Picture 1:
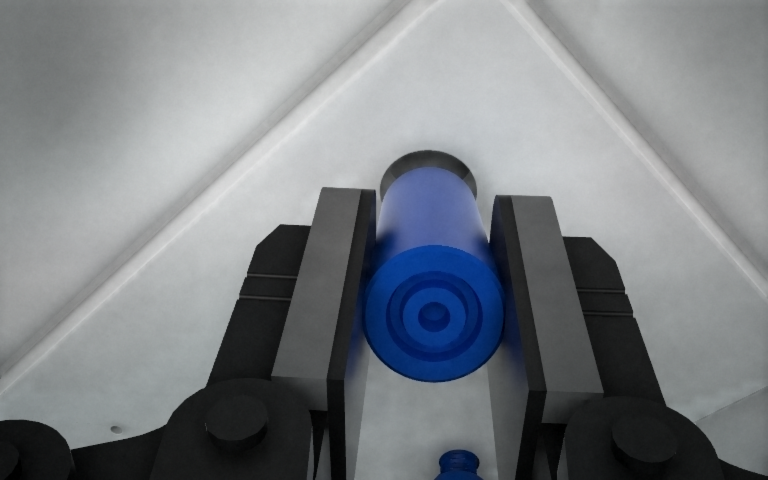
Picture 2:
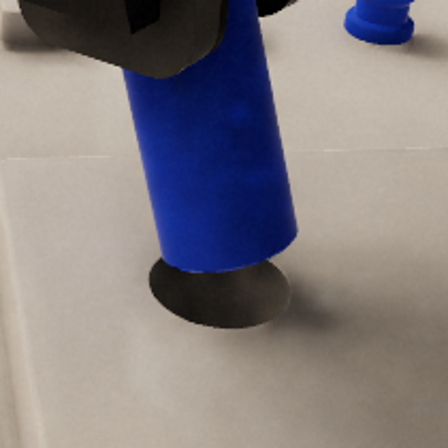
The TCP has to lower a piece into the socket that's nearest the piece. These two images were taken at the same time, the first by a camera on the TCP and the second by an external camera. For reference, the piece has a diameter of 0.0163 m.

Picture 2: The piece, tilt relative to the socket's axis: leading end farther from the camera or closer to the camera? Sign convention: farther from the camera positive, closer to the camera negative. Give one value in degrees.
-10
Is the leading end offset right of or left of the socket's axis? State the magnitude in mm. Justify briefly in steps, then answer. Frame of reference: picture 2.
Leading end at (230, 244), socket at (220, 283)
Gap along the axis ≈ 5.7 mm
Pushed straight in, it lands at (224, 284)
Its miss has a component of 4.9 px right
Scale that way ≈ 8.39 px/mm
Offset = 4.9 / 8.39 = 0.6 mm
Answer: 0.6 mm right
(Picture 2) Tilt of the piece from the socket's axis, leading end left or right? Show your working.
Leading end at (230, 244)
20 mm back along its center line: (197, 82)
If it were straight, that would be at (250, 92)
The difference has a component of 54.3 px left
At about 8.92 px/mm, that's 54.3 / 8.92 = 6.1 mm
Its tail end leans asin(6.1 / 20) = 18° that way, so its leading end points right
Answer: Right
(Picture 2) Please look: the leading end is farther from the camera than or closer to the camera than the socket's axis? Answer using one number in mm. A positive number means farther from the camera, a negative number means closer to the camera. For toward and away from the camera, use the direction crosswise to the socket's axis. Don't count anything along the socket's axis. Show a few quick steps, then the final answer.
Picture 2: leading end at (230, 244), socket at (220, 283)
Picture 1: leading end at (428, 213), socket at (428, 193)
Let g be the gap along the axis, d the offset away from picture 2's camera, and s the offset to the right in picture 2
s ≈ 0.6 mm
In picture 2 it looks 4.6 mm out along the axis: 0.82 g + 0.57 d = 4.6
In picture 1 it looks 0.2 mm across the axis (right is positive): 0.91 d + 0.42 s = 0.2
Solving: g = 5.6 mm, d = -0.1 mm
Answer: -0.1
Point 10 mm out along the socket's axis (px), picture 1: (427, 225)
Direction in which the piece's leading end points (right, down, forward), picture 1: [0.04, -0.27, 0.96]
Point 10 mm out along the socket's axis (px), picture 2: (229, 212)
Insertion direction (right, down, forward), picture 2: [-0.10, 0.91, 0.41]
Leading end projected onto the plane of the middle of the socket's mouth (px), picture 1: (429, 195)
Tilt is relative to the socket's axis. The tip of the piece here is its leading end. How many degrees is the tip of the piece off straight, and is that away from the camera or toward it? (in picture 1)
20°, away from the camera
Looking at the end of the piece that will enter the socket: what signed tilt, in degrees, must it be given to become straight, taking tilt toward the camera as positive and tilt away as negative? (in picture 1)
20°
